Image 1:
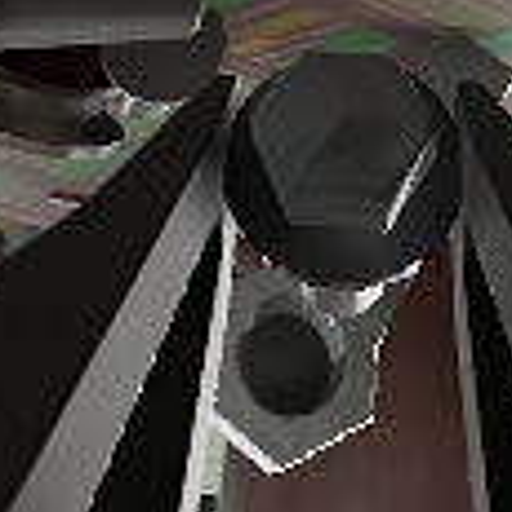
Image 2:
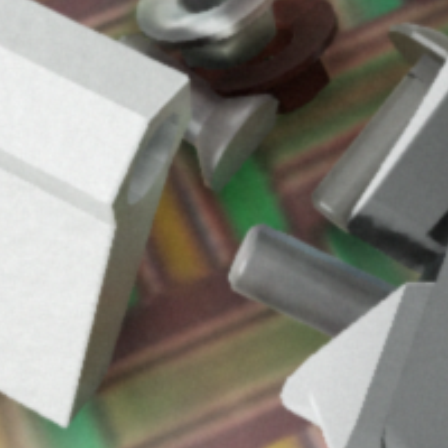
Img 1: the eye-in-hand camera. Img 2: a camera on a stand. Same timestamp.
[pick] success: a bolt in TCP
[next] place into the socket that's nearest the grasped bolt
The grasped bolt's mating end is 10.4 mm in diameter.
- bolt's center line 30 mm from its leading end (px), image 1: (343, 147)
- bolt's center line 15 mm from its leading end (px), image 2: (336, 298)
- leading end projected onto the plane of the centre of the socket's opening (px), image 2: (141, 202)
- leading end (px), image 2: (240, 252)
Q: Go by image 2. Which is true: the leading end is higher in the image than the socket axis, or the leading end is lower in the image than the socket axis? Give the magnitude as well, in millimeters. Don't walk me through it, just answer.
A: lower, 6.2 mm
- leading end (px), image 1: (341, 275)
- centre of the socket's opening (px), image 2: (153, 158)
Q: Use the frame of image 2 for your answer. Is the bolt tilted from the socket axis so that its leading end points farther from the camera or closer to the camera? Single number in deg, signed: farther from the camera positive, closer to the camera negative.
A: -15
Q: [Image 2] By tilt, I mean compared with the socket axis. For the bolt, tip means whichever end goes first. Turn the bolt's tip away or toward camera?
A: away
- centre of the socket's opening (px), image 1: (292, 352)
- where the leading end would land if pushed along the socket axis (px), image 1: (328, 295)
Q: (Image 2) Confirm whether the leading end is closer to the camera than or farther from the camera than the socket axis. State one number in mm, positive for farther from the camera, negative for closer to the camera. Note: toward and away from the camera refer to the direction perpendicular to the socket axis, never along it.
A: 5.2
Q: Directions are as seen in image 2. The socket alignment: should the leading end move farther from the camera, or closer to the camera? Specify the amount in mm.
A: closer, 5.2 mm
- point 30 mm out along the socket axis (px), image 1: (310, 322)
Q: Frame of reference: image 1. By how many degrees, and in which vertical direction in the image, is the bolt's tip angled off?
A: 14° down
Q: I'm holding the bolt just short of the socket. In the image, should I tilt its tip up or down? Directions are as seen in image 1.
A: Up
